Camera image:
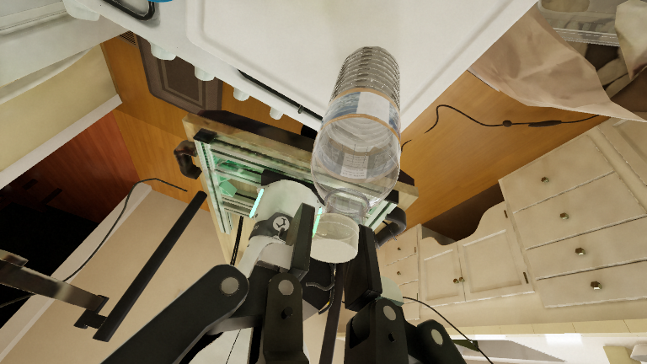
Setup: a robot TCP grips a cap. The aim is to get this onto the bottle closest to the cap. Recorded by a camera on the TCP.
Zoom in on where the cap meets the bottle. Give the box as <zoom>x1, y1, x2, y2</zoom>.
<zoom>270, 170, 380, 280</zoom>
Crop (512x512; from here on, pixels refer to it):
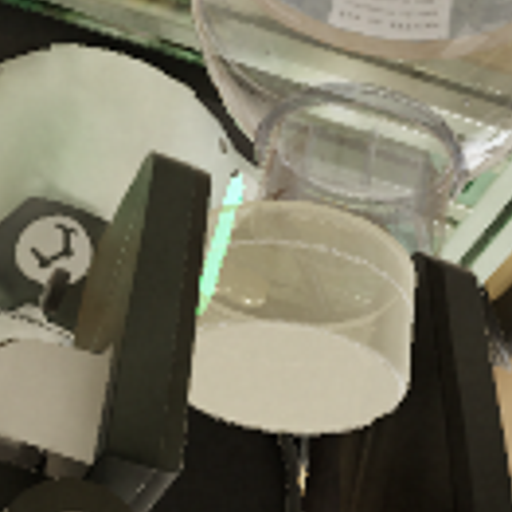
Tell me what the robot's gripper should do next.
Tilt the cap's rear end 5° to the left, pivoting on its leading end. Move the cap 6 mm to the right and 11 mm further from the camera. Then guide it straight on.
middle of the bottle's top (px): (346, 232)
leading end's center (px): (290, 270)
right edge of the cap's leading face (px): (414, 286)
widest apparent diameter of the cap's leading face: 247 px
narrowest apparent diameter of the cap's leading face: 129 px
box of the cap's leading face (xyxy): [168, 199, 414, 330]
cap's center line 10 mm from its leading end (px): (282, 353)
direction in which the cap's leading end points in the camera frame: [0.12, -0.74, 0.66]
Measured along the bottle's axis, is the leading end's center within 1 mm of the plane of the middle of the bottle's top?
no
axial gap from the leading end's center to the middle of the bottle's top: 13 mm
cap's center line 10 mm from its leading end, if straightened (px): (273, 352)
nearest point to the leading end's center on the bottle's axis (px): (330, 324)
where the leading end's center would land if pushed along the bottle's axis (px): (310, 176)
